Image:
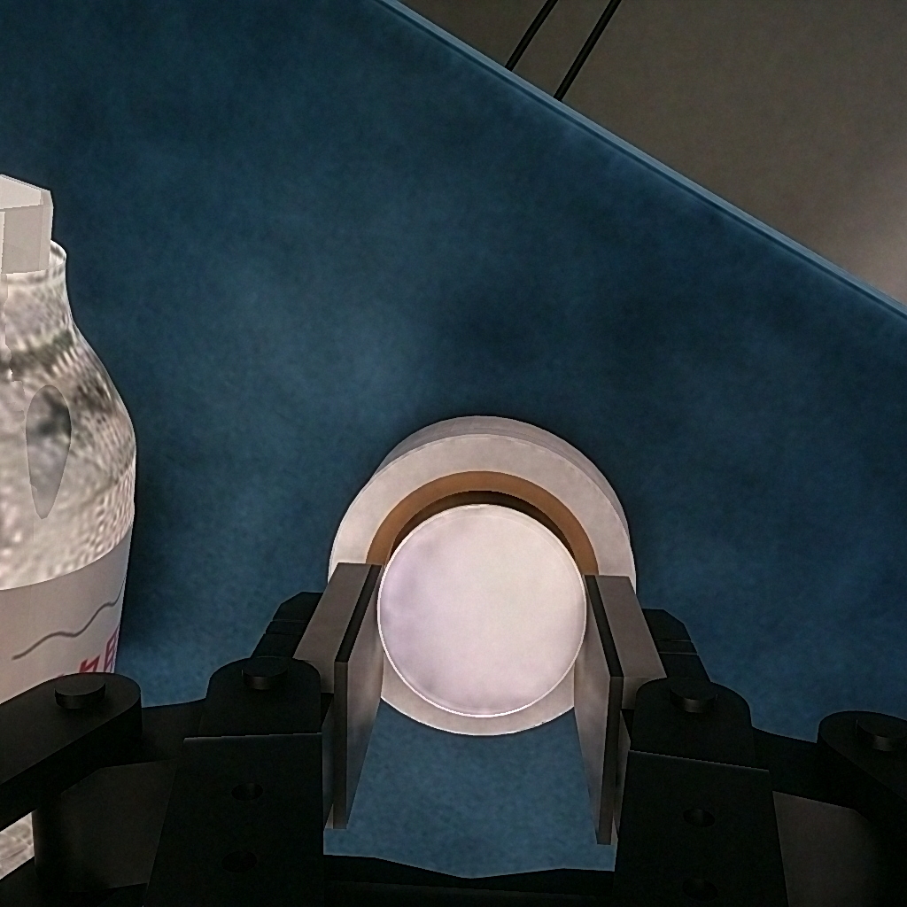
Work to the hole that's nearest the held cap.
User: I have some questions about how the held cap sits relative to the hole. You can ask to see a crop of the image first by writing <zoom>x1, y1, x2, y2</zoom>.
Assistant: <zoom>370, 400, 700, 730</zoom>
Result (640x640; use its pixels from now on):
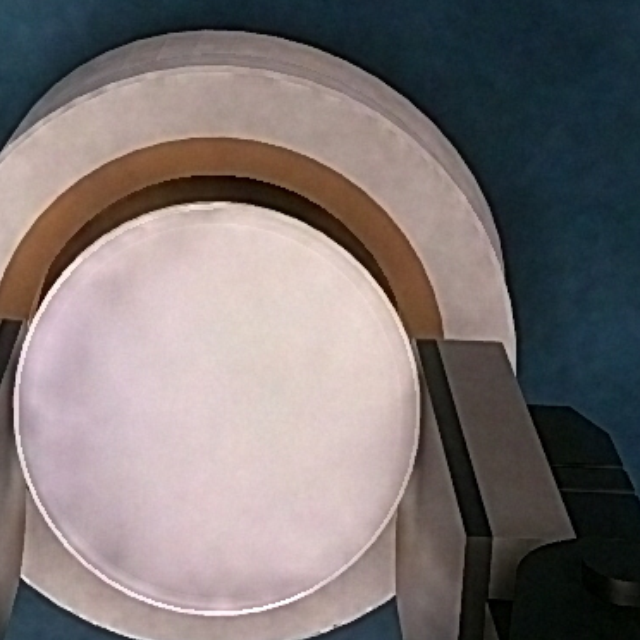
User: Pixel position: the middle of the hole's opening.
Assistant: (214, 365)
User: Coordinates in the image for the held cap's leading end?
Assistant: (215, 399)
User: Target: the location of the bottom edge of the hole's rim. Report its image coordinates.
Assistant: (214, 551)
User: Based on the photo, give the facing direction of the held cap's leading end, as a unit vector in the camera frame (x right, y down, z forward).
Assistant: [0.02, 0.12, 0.99]
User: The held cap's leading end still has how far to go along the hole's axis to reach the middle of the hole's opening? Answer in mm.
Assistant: Unclear from nearly end-on: probably 0 to 18 mm. A side view would settle it.
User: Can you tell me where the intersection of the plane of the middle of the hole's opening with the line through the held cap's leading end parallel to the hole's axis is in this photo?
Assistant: (218, 358)
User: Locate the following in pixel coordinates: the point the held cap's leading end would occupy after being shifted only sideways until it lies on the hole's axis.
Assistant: (210, 407)
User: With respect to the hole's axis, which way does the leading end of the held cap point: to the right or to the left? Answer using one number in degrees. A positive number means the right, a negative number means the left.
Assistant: -2
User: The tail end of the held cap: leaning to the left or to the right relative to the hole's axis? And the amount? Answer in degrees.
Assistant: right, 2 degrees
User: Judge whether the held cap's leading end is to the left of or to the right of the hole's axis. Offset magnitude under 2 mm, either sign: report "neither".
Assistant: neither
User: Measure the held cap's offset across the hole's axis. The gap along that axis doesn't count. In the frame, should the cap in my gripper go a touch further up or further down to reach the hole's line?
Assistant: down
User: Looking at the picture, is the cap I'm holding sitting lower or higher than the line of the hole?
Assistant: higher
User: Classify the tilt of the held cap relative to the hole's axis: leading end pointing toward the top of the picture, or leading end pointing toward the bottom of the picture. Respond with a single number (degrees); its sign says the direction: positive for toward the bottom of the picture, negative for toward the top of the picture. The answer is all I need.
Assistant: 13
